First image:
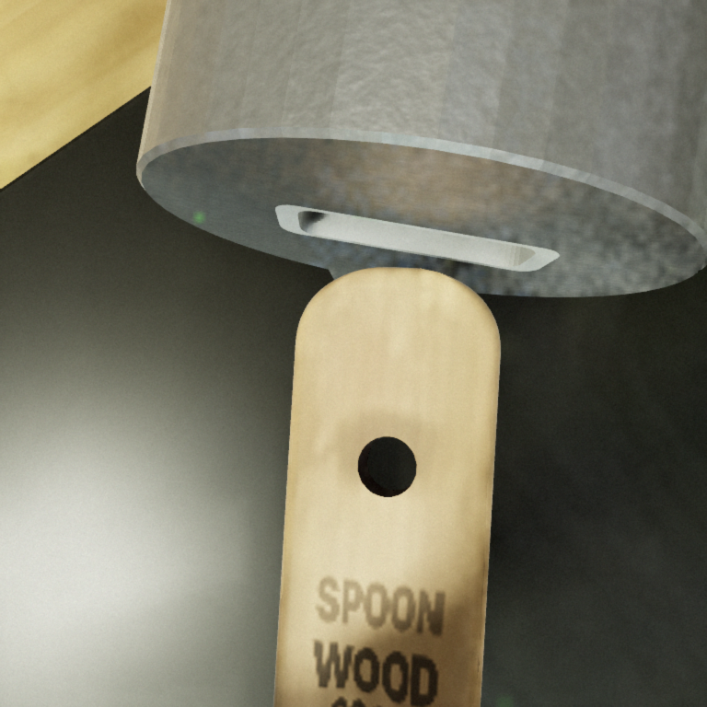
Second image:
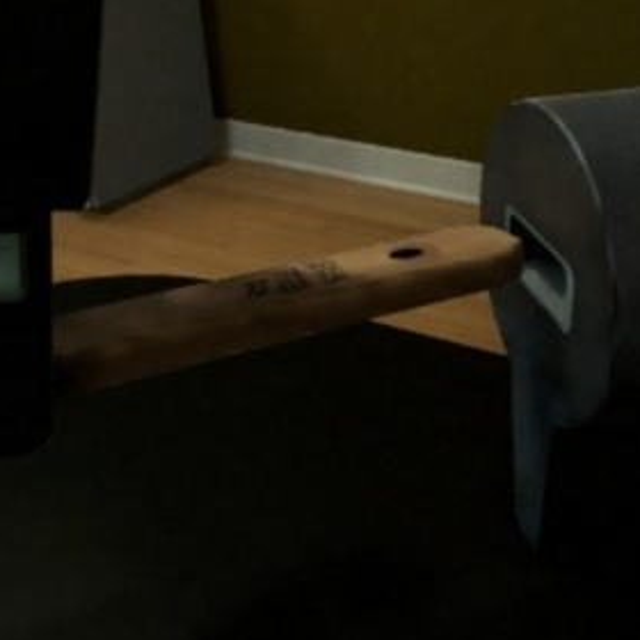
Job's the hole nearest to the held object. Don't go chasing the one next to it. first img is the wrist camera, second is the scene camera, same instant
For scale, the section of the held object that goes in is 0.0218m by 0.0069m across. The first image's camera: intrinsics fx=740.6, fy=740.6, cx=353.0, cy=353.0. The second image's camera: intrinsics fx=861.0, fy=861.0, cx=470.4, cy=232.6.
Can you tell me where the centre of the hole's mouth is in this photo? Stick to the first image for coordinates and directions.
(413,240)
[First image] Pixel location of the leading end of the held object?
(401,270)
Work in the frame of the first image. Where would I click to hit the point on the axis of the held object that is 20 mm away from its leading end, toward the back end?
(391,455)
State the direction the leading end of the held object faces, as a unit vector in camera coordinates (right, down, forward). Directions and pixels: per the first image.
[0.06, -1.00, 0.05]
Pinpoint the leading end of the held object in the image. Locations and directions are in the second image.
(513,247)
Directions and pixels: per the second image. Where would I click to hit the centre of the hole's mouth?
(535,265)
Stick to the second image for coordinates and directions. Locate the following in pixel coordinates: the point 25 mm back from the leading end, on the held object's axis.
(386,275)
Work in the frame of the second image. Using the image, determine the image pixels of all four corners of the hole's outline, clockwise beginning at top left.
(510,209), (567,269), (564,327), (508,261)
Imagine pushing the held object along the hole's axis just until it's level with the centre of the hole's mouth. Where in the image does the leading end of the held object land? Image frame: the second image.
(534,244)
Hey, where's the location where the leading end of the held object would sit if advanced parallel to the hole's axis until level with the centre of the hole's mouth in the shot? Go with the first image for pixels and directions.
(408,231)
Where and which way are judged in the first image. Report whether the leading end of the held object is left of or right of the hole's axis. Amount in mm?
1 mm left
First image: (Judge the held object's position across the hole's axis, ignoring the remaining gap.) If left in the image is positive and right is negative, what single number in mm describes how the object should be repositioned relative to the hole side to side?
-1 mm
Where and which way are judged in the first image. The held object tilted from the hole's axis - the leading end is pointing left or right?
left
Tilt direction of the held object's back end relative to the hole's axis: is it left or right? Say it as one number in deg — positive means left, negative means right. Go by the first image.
-6
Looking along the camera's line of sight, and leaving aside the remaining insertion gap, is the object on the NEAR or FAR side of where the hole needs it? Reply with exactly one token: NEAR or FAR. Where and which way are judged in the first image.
NEAR
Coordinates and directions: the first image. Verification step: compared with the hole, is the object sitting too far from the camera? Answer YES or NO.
NO
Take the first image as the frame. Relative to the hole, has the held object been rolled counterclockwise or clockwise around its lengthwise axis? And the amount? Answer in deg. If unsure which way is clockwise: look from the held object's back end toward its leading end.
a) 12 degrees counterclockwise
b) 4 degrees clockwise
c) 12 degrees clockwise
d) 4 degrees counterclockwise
a
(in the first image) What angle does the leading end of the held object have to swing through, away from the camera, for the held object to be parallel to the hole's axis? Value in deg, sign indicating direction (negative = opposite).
1
